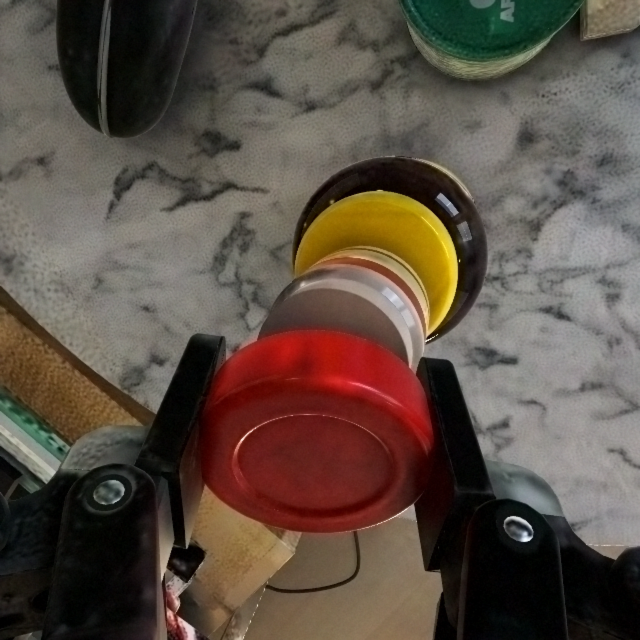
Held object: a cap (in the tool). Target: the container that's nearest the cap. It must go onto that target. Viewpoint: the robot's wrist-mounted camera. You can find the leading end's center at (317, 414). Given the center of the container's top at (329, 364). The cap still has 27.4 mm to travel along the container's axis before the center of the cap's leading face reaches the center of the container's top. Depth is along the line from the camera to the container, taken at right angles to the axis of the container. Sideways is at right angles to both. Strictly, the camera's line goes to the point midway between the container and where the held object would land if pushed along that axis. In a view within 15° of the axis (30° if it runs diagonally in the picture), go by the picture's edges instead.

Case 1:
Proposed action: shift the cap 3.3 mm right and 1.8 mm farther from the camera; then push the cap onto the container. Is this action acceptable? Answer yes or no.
No. That move goes the wrong way. Tilt the cap's back end 18.5 deg left and 14.3 deg closer to the camera, pivoting on its leading end. Move the cap 3.3 mm left and 1.8 mm farther from the camera. Then guide it straight on.
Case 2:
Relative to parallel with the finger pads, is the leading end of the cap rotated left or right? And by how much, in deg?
0.9 deg right
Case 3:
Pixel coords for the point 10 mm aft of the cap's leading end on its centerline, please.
(314, 454)
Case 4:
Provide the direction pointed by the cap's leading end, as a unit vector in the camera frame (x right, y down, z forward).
[0.05, -0.61, 0.79]
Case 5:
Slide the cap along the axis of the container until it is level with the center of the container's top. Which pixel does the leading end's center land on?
(343, 365)
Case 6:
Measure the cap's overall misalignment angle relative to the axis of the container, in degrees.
23.3
